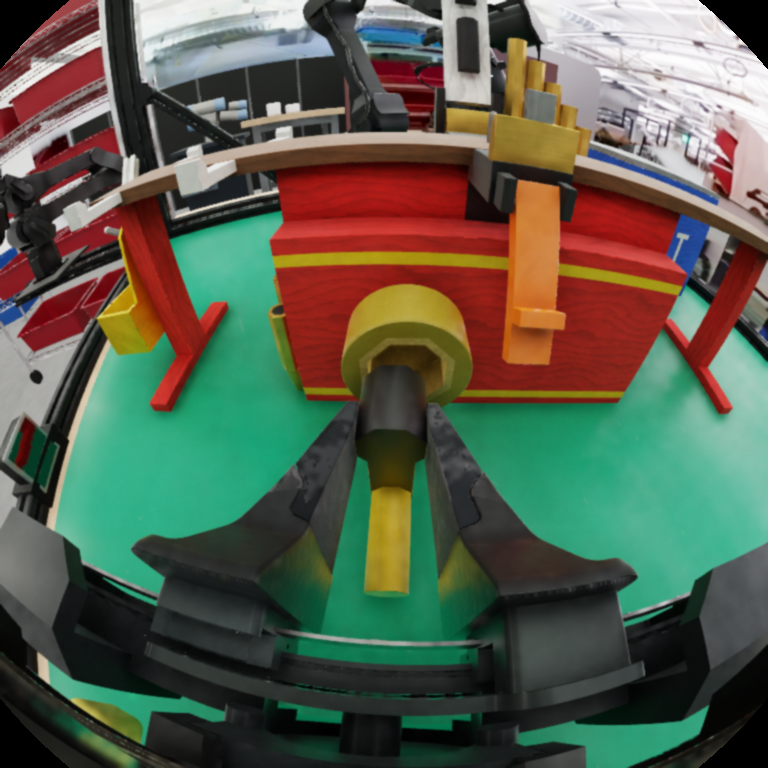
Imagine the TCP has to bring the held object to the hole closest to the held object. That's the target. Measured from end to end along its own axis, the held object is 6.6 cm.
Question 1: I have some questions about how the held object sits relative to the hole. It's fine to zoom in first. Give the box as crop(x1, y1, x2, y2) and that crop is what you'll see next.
crop(270, 250, 630, 610)
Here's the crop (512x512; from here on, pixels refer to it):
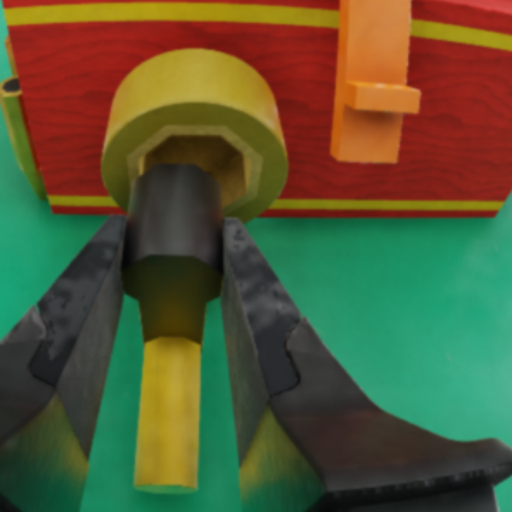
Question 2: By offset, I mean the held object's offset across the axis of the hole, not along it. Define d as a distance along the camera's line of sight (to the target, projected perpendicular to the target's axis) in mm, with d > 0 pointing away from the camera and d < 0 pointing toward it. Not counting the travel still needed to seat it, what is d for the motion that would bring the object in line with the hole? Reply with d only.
-3.8
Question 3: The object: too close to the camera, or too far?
Too far
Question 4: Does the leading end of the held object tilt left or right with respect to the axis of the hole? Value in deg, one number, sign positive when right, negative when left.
+1
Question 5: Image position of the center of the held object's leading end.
(176, 194)
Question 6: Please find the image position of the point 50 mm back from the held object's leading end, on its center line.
(166, 383)
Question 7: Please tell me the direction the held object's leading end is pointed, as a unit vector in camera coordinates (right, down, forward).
[0.05, -0.72, 0.69]
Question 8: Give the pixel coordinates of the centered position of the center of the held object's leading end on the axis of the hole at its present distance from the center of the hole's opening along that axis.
(194, 184)
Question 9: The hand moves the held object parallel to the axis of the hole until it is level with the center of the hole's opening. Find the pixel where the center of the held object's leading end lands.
(176, 187)
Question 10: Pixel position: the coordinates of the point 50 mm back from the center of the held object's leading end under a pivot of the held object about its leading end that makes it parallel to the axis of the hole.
(170, 384)
